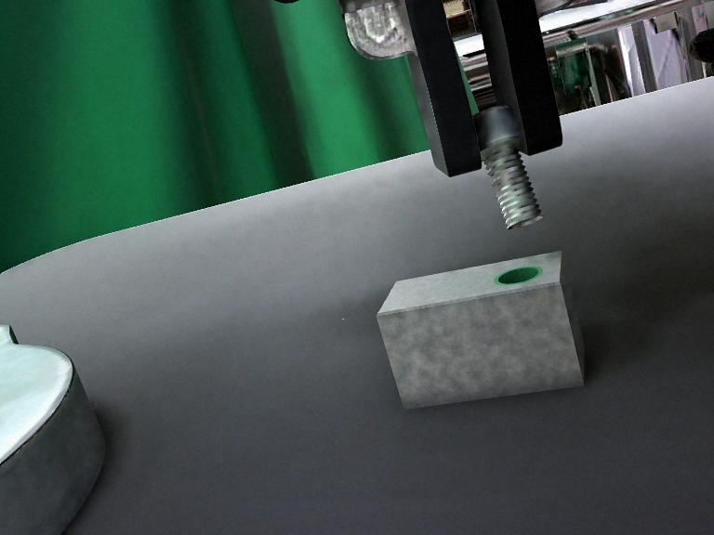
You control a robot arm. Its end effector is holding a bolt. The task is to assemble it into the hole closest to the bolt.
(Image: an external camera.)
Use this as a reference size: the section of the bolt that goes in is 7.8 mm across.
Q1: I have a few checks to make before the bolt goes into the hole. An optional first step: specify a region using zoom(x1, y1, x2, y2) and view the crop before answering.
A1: zoom(400, 90, 680, 370)
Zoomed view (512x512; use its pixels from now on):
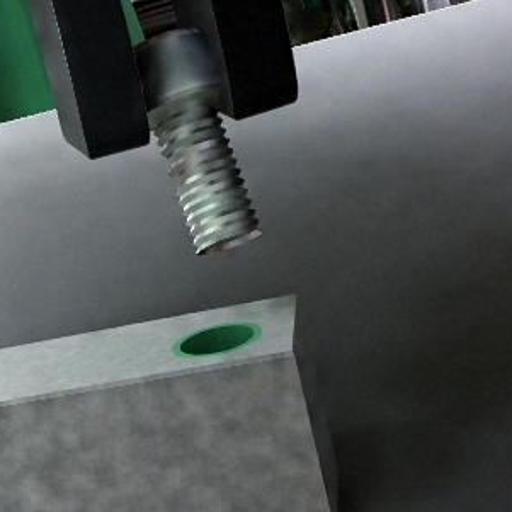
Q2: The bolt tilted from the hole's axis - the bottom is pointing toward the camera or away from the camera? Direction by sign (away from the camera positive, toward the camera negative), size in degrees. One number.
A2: -25
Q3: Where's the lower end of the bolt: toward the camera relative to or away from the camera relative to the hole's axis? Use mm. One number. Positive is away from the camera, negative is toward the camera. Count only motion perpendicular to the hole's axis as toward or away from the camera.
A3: 3
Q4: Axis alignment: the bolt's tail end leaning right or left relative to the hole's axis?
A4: Left
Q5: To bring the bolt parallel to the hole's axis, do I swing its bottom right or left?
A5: Left
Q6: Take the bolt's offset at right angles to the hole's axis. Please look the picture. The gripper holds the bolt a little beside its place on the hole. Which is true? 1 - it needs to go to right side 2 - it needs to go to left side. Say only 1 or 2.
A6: 2
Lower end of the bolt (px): [229, 242]
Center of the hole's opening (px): [216, 339]
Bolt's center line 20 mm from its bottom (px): [171, 82]
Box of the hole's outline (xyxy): [179, 325, 254, 355]
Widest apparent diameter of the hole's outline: 77 px
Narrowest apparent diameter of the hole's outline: 25 px
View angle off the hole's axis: 71°
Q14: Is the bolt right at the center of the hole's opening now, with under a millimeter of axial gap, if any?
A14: No
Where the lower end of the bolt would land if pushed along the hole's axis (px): [248, 322]
